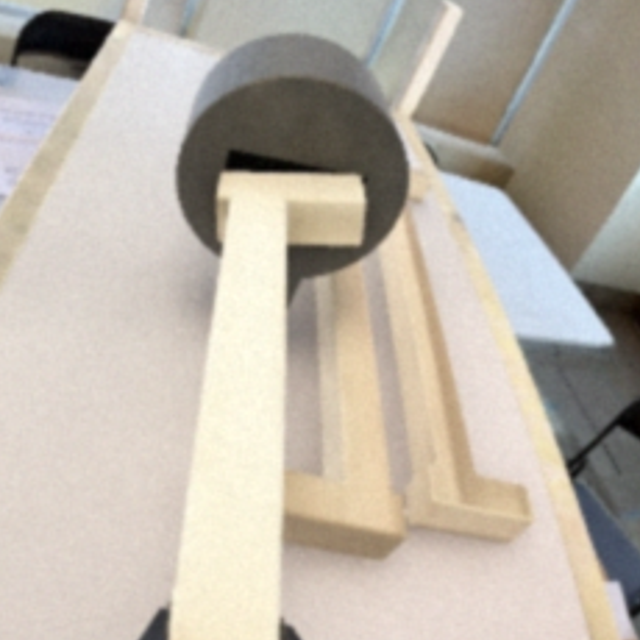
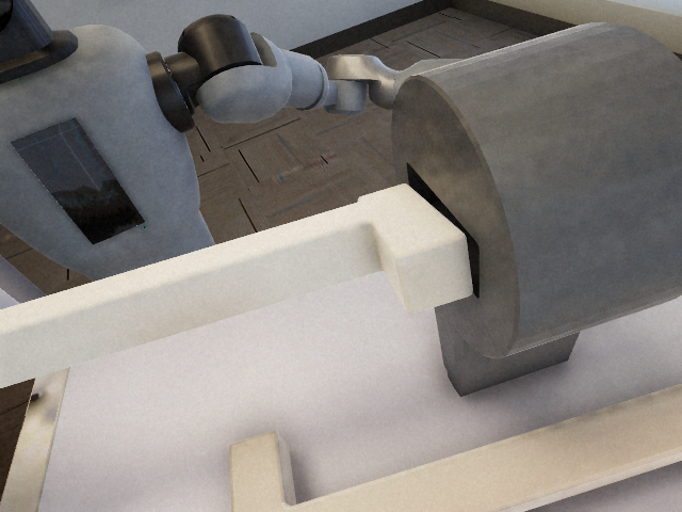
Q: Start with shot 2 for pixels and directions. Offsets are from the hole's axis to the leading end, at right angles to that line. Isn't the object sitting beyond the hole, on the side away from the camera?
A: Yes
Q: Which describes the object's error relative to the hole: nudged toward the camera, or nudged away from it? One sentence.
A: It's nudged away from the camera.
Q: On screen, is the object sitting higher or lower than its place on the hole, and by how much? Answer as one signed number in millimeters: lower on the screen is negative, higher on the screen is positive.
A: -2 mm
